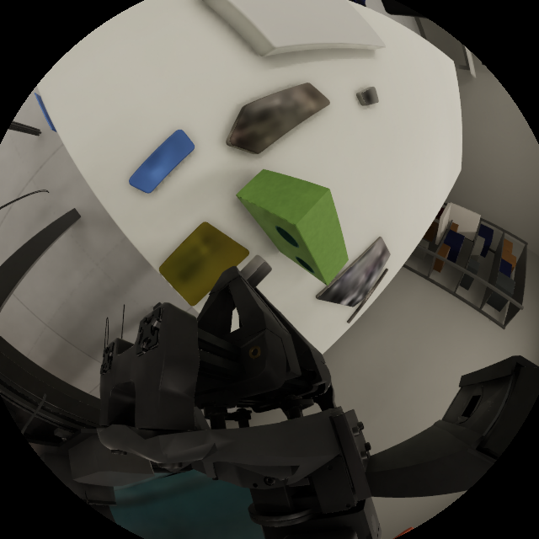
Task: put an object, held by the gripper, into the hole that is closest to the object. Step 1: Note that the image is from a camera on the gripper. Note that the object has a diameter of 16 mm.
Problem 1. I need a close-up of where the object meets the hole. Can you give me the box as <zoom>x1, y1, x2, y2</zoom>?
<zoom>230, 210, 330, 310</zoom>
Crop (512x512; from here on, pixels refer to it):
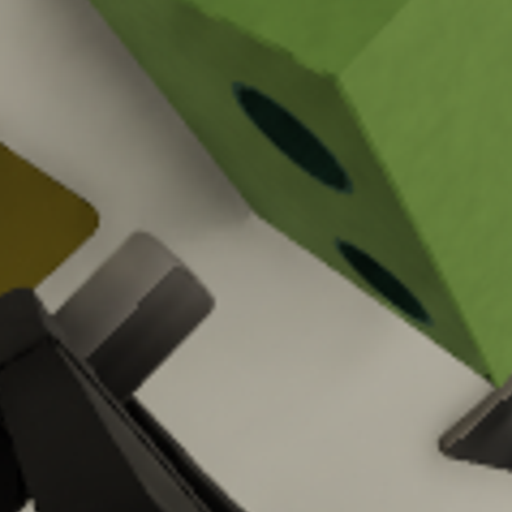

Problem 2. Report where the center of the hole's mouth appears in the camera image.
(291, 138)

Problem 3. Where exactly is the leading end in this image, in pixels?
(180, 263)

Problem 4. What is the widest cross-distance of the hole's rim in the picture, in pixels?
146

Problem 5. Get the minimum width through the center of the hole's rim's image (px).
33

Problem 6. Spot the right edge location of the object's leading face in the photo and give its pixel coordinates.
(221, 302)

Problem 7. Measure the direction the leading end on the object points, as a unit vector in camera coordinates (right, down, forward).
[0.69, -0.72, 0.04]

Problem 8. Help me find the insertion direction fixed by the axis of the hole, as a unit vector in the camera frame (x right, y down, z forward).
[0.67, -0.74, 0.05]

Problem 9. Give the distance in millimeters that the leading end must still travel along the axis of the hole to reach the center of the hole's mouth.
25 mm

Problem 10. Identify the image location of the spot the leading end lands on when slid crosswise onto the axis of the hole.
(178, 262)

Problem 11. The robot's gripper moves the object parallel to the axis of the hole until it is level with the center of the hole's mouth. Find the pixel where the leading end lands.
(294, 137)

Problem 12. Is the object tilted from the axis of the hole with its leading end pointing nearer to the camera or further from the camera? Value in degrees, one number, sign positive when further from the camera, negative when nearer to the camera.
-1

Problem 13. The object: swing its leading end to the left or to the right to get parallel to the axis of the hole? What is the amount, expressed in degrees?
2° left

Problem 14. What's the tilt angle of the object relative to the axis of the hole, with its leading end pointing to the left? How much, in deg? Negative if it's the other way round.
-2

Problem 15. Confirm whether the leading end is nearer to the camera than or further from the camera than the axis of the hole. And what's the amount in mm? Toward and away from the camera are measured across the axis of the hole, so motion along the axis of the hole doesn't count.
Hard to tell from this view: somewhere between 12 mm nearer and 0 mm. A closer look or another angle would help.

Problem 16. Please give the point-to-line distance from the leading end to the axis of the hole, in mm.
2
